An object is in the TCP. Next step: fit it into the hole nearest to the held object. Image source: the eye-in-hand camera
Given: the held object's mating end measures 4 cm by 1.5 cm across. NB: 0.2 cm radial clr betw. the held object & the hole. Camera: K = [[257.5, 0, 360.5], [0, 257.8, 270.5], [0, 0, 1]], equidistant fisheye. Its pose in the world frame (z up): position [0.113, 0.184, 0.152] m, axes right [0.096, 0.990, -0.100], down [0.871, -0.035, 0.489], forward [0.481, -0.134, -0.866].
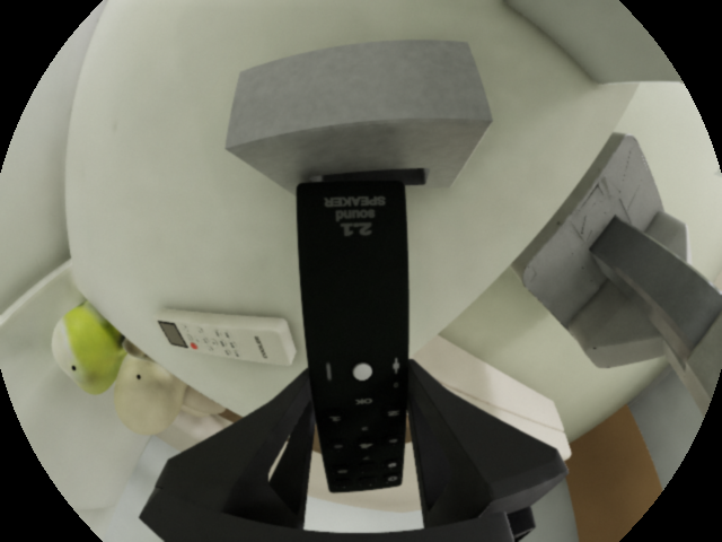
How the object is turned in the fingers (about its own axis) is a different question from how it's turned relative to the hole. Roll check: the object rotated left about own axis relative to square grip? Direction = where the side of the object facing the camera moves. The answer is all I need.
No
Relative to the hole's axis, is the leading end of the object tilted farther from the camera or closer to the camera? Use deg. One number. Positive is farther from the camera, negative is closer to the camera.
-5
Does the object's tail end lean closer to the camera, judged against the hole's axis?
No
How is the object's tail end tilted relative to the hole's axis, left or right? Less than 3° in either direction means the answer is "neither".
neither
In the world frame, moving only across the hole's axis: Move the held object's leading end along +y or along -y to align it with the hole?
+y
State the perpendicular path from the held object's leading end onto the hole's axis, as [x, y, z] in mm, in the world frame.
[0.4, 8.0, -0.8]
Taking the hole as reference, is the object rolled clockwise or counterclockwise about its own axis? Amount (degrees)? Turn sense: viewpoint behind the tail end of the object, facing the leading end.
14° clockwise
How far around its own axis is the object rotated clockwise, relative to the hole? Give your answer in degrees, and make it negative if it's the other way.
+14
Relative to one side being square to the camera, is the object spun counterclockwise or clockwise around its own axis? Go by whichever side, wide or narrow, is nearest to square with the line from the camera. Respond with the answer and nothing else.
Clockwise
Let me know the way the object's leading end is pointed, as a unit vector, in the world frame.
[-0.92, 0.01, -0.40]
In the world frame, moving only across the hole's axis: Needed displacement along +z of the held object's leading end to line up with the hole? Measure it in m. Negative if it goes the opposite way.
-0.0008
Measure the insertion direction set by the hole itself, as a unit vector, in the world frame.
[-0.88, 0.00, -0.48]
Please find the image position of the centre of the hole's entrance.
(370, 179)
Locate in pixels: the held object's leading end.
(350, 184)
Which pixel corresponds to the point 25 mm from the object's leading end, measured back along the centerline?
(352, 248)
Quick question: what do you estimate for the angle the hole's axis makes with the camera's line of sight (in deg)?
70
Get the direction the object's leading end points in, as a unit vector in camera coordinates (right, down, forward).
[-0.04, -0.99, -0.10]
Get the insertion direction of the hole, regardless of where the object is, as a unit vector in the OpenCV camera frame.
[-0.04, -1.00, -0.01]
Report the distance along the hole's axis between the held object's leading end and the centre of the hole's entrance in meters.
0.0015 m
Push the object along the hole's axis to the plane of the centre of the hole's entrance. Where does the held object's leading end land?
(350, 180)
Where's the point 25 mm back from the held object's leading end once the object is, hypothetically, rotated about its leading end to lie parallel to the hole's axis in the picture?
(352, 248)
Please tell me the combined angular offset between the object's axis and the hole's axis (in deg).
5
